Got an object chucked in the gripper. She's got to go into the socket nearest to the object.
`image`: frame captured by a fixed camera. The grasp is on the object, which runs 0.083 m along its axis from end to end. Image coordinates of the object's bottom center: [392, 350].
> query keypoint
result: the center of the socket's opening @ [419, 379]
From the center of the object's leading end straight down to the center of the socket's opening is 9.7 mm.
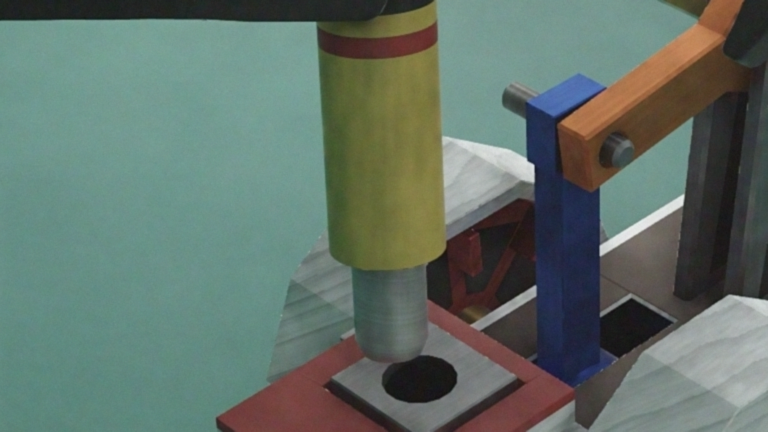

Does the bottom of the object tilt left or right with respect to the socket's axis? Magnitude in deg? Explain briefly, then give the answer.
Bottom at [392, 350]
50 mm back along its center line: [380, 102]
If it were straight, that would be at [378, 131]
The difference has a component of 3.7 px right
At about 5.52 px/mm, that's 3.7 / 5.52 = 0.7 mm
Its top leans asin(0.7 / 50) = 1° that way, so its bottom points left
So: 1 deg left

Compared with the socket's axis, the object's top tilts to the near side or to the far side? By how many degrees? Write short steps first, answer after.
Bottom at [392, 350]
50 mm back along its center line: [380, 102]
If it were straight, that would be at [378, 131]
The difference has a component of 36.1 px to the far side
At about 3.05 px/mm, that's 36.1 / 3.05 = 11.8 mm
Its top leans asin(11.8 / 50) = 14° that way, so its bottom points to the near side
So: 14 deg to the far side

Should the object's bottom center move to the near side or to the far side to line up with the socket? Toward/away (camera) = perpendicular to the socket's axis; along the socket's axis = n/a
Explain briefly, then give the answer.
Bottom at [392, 350], socket at [419, 379]
Gap along the axis ≈ 9.7 mm
Pushed straight in, it lands at [395, 389]
Its miss has a component of 9.2 px to the near side
Scale that way ≈ 3.29 px/mm
Offset = 9.2 / 3.29 = 2.8 mm
So: far side

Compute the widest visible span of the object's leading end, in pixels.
67

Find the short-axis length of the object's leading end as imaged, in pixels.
28

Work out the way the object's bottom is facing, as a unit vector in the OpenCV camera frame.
[0.04, 0.93, 0.37]

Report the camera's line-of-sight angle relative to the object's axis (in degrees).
65
